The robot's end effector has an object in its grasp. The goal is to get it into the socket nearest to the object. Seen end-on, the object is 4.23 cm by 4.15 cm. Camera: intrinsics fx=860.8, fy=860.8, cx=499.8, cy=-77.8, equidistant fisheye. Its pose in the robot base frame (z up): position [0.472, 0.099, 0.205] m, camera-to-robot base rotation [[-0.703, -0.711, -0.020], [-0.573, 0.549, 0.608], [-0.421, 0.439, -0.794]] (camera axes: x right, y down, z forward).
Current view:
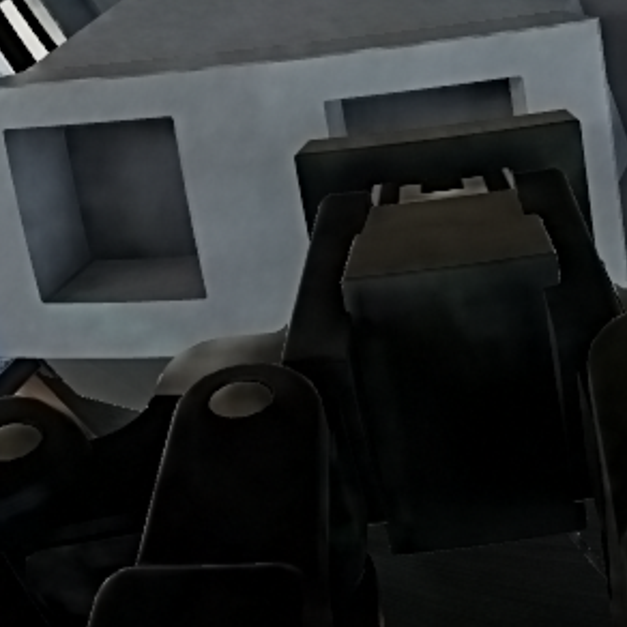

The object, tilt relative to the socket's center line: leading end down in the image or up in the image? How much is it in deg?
Down, 1 deg

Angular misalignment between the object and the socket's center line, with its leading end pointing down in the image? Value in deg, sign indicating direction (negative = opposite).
1

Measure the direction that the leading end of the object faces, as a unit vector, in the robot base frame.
[-0.03, 0.70, -0.72]

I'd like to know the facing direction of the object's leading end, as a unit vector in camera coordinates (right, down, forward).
[-0.08, 0.09, 0.99]

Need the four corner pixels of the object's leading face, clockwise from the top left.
(308, 139), (568, 107), (596, 341), (347, 374)

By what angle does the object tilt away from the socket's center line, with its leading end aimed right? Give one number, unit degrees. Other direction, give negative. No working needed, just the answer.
1

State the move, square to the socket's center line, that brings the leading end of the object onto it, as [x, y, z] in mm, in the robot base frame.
[-0.6, 2.1, 2.0]

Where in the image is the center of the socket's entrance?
(437, 184)

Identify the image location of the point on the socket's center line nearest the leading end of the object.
(444, 262)

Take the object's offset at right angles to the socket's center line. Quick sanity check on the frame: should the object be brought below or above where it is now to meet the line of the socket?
Below

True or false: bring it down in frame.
True

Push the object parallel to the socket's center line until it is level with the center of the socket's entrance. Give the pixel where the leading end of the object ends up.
(444, 173)

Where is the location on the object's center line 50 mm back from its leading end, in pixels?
(468, 377)

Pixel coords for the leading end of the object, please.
(454, 247)

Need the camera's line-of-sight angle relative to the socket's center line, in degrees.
14 deg

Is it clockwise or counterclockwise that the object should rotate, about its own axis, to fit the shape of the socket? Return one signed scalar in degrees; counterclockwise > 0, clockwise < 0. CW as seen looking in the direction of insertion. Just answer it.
0
